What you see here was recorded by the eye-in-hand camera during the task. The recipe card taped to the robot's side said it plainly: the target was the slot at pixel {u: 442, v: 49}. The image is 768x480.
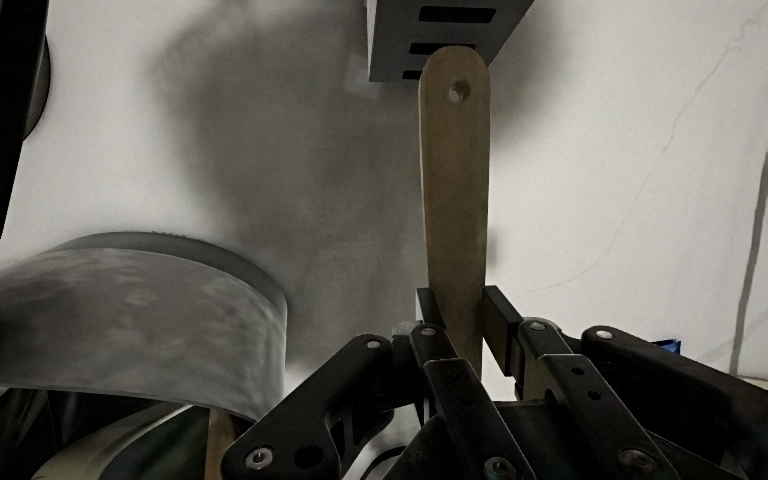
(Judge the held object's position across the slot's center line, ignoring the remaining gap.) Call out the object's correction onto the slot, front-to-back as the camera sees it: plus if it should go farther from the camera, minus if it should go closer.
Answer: +16.0 mm
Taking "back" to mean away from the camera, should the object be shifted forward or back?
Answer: back
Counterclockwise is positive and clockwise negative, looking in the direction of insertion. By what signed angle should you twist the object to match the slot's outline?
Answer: -4°
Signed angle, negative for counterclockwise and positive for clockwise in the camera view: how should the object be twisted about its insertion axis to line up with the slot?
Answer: 4°
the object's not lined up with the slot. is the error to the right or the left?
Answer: to the right
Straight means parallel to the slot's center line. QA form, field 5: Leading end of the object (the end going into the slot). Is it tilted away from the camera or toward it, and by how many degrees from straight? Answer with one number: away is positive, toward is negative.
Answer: -11°
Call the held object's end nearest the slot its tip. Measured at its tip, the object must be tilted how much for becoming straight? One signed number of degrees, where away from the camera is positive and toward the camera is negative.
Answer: +11°
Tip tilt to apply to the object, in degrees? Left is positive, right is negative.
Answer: +2°
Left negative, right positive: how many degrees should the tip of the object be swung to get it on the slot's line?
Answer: -2°
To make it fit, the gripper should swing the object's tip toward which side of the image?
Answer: Left
